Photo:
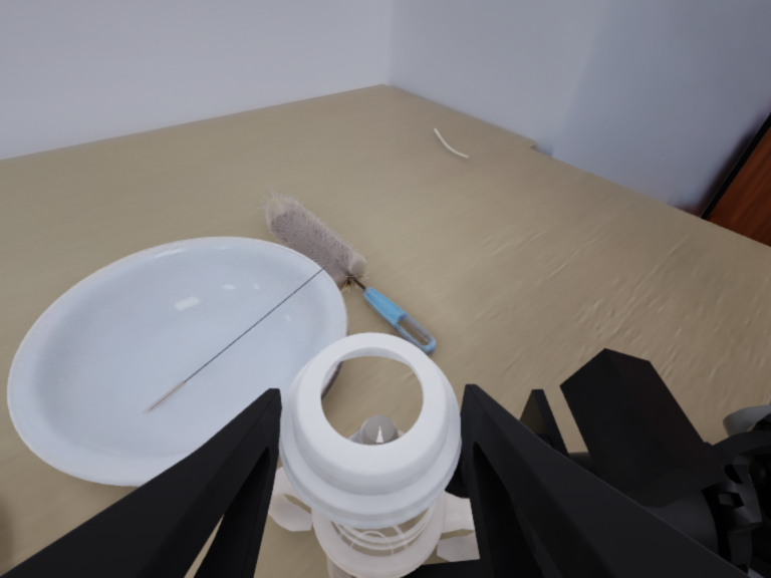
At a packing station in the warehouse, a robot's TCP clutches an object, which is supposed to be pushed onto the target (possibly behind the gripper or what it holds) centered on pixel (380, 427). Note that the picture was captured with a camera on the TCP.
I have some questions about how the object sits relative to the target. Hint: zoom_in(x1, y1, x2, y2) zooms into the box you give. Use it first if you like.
zoom_in(180, 290, 460, 570)
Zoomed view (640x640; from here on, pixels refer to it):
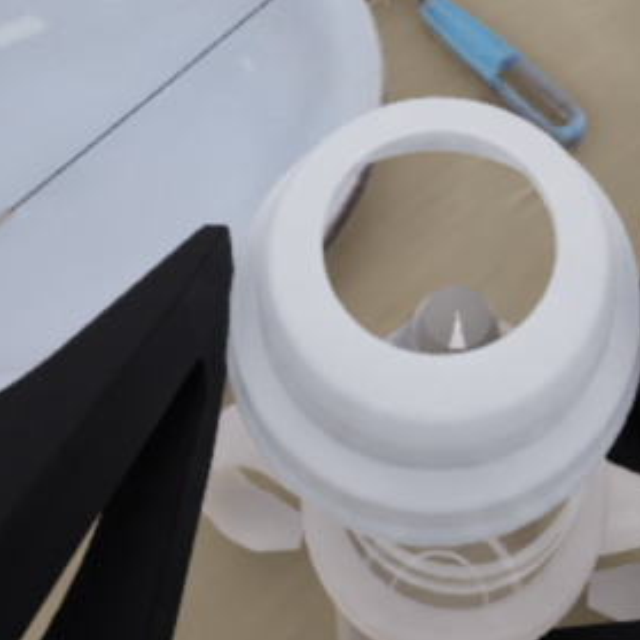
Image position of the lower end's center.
[436, 312]
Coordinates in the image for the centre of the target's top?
[458, 313]
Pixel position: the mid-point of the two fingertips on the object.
[439, 258]
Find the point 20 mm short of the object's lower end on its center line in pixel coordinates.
[440, 247]
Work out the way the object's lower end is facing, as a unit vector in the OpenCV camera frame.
[-0.05, 0.62, 0.78]
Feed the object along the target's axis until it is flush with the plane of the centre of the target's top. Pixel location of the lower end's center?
[433, 352]
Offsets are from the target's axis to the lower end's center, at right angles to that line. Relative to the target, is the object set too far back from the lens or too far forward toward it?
Too far forward toward the lens, 5.9 mm.
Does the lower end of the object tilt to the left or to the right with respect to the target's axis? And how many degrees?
Right, 0.1 degrees
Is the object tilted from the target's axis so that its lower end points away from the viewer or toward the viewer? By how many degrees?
Away, 9.2 degrees
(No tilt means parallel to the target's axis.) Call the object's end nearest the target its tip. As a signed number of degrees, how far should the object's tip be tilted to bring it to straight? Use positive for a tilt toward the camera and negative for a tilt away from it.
+9.2°
